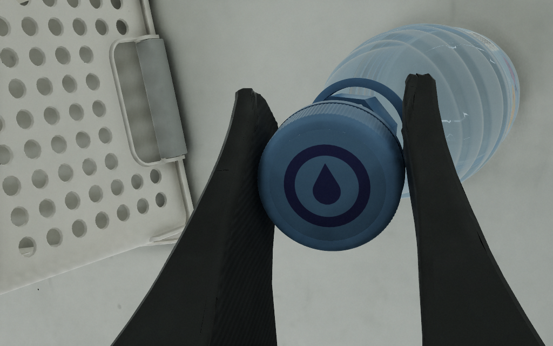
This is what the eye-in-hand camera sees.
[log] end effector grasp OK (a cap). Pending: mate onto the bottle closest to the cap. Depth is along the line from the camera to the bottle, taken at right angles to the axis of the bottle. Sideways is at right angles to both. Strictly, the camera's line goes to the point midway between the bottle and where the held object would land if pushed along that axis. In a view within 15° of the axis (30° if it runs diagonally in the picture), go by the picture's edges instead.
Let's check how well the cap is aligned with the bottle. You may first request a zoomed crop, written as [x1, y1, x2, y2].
[200, 20, 460, 280]
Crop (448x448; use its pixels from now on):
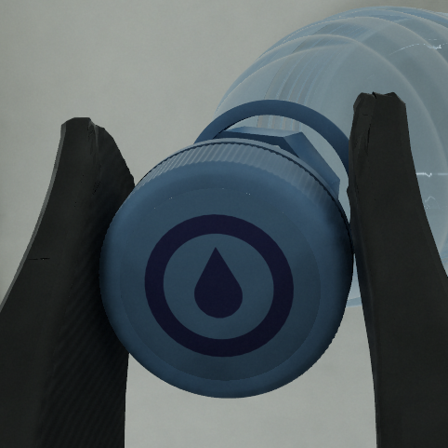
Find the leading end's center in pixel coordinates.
[233, 254]
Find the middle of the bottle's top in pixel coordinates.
[246, 208]
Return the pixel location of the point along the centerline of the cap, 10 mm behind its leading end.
[222, 278]
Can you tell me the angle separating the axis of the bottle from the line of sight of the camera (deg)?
22°
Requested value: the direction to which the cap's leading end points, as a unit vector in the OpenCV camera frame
[0.23, -0.30, 0.92]
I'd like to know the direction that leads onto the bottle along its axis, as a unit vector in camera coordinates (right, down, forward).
[0.44, -0.19, 0.88]
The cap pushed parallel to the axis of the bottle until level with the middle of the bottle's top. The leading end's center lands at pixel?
[292, 223]
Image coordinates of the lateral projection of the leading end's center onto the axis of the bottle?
[180, 236]
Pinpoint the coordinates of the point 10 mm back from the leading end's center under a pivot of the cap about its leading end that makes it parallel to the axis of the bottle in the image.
[204, 269]
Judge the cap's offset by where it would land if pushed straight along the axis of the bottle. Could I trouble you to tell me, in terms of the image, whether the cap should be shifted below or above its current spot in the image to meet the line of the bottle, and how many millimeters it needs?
Above, 5.2 mm
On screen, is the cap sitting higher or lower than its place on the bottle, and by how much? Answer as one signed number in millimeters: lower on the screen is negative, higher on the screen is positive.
-5.2 mm
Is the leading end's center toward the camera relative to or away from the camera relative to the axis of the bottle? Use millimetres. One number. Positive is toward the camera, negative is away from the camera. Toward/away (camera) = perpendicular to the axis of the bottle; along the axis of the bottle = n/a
5.9
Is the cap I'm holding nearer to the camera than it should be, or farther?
It's nearer than it should be.
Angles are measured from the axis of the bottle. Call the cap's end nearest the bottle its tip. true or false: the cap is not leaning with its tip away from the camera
false
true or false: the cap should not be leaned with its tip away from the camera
true
